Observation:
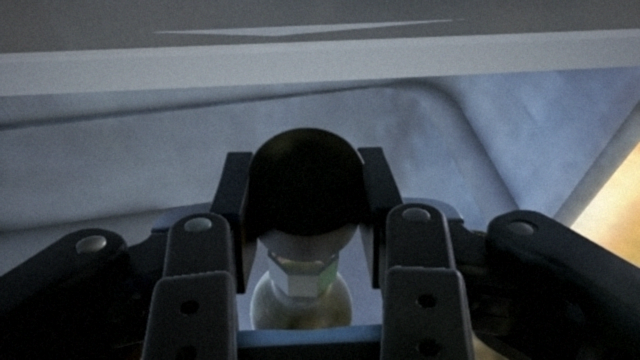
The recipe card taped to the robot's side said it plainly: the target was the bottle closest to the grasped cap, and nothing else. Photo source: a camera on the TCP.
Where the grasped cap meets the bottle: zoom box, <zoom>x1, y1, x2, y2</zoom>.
<zoom>160, 90, 430, 360</zoom>
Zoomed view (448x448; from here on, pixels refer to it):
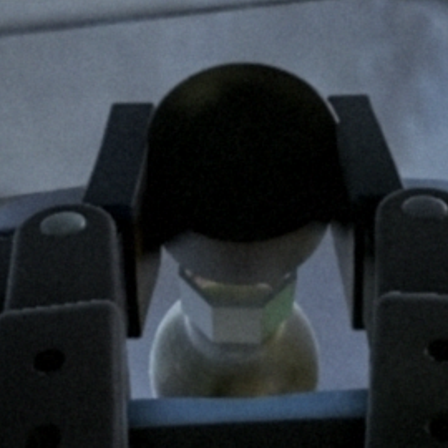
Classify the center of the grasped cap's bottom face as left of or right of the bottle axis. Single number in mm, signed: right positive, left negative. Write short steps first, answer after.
Lower end at (241, 200), bottle at (238, 254)
Gap along the axis ≈ 31.9 mm
Pushed straight on, it lands at (240, 289)
Its miss has a component of 2.5 px right
Scale that way ≈ 4.97 px/mm
Offset = 2.5 / 4.97 = 0.5 mm
Answer: 0.5
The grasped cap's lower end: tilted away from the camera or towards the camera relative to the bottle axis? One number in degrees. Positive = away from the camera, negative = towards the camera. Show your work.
Lower end at (241, 200)
20 mm back along its center line: (242, 141)
If it were straight, that would be at (242, 127)
The difference has a component of 13.6 px towards the camera
At about 5.27 px/mm, that's 13.6 / 5.27 = 2.6 mm
Its tail end leans asin(2.6 / 20) = 7° that way, so its lower end points away from the camera
Answer: 7
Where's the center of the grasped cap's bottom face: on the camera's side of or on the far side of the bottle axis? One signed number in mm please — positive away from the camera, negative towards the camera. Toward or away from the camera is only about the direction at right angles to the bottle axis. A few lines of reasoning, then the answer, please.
Lower end at (241, 200), bottle at (238, 254)
Gap along the axis ≈ 31.9 mm
Pushed straight on, it lands at (240, 289)
Its miss has a component of 34.5 px towards the camera
Scale that way ≈ 4.4 px/mm
Offset = 34.5 / 4.4 = 7.8 mm
Answer: -7.8
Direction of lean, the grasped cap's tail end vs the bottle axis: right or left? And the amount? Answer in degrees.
0°
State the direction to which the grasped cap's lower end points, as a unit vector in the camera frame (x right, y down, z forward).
[-0.03, 0.49, 0.87]
